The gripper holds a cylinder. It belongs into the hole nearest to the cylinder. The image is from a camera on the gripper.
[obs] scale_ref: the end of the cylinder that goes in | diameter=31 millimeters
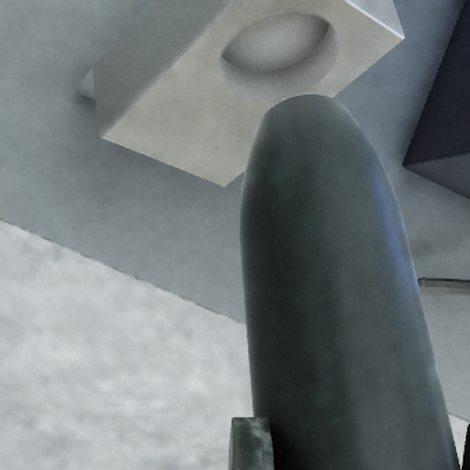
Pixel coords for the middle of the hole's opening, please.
[279, 58]
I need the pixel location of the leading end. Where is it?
[303, 127]
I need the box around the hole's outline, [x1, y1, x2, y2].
[218, 10, 338, 100]
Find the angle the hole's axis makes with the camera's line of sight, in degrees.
47.1
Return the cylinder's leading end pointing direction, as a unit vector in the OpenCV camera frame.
[-0.05, -0.83, 0.56]
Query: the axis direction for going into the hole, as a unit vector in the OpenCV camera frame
[-0.14, -0.88, 0.44]
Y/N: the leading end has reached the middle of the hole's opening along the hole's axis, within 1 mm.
No
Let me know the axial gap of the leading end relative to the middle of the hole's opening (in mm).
25.5
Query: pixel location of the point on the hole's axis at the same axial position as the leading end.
[296, 130]
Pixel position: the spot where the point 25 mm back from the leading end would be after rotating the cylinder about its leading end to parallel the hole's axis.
[322, 205]
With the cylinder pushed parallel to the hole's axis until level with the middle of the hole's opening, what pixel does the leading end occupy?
[285, 56]
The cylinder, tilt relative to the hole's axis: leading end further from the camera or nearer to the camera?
Further
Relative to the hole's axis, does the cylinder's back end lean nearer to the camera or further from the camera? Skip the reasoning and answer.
Nearer
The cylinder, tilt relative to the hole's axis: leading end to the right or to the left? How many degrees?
3.4 deg right
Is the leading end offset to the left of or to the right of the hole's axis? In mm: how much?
2.0 mm right
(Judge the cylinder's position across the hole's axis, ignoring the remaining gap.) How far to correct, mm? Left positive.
2.0 mm
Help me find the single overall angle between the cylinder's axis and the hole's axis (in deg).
9.1
